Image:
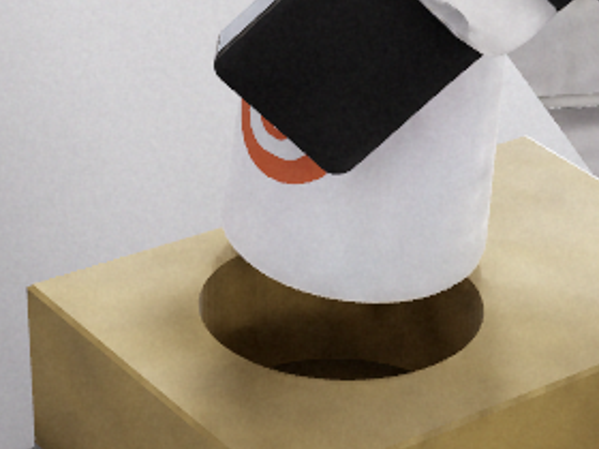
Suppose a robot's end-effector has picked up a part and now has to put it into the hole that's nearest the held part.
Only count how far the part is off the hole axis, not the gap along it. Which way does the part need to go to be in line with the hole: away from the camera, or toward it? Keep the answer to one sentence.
It needs to go toward the camera.
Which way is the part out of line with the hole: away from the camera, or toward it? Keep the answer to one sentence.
It is out of line away from the camera.
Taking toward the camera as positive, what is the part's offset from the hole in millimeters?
-12.4 mm
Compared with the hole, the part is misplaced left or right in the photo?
Right
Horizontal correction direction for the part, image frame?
left
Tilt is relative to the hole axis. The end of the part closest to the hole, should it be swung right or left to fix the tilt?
It should be swung right.
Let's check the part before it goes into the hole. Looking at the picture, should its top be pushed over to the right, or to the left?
Left
